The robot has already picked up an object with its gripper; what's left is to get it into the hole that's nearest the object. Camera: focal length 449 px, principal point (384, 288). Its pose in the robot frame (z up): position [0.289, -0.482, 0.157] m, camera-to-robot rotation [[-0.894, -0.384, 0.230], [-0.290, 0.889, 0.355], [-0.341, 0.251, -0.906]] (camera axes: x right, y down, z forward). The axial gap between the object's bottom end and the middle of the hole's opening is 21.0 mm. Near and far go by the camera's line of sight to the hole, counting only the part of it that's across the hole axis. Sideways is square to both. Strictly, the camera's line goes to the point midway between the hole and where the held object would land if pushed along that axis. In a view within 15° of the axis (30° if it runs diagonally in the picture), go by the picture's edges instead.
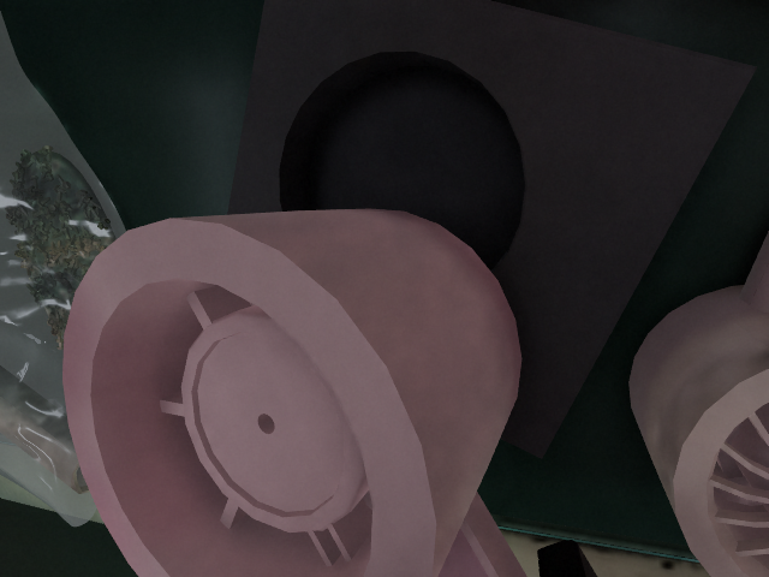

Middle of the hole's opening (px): (390, 193)
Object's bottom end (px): (380, 347)
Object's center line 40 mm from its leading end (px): (252, 433)
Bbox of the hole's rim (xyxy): [279, 51, 525, 316]
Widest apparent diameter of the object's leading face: 279 px
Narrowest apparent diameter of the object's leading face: 235 px
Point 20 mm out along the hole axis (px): (358, 199)
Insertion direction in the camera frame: [0.34, -0.25, 0.91]
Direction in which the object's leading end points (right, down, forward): [0.45, -0.19, 0.88]
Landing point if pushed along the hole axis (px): (408, 317)
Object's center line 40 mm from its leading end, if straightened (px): (279, 454)
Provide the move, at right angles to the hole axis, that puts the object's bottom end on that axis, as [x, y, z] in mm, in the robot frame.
[14.7, -28.6, 0.0]
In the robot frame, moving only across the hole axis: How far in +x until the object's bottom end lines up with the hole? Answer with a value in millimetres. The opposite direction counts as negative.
15
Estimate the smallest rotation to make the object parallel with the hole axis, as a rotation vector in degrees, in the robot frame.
[-1, -7, 0]
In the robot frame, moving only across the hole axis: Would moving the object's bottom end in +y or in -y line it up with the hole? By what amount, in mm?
-y, 29 mm
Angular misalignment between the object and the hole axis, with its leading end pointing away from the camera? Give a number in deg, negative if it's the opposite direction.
-3.8
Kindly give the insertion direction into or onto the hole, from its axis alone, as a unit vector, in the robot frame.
[0.00, 0.00, -1.00]
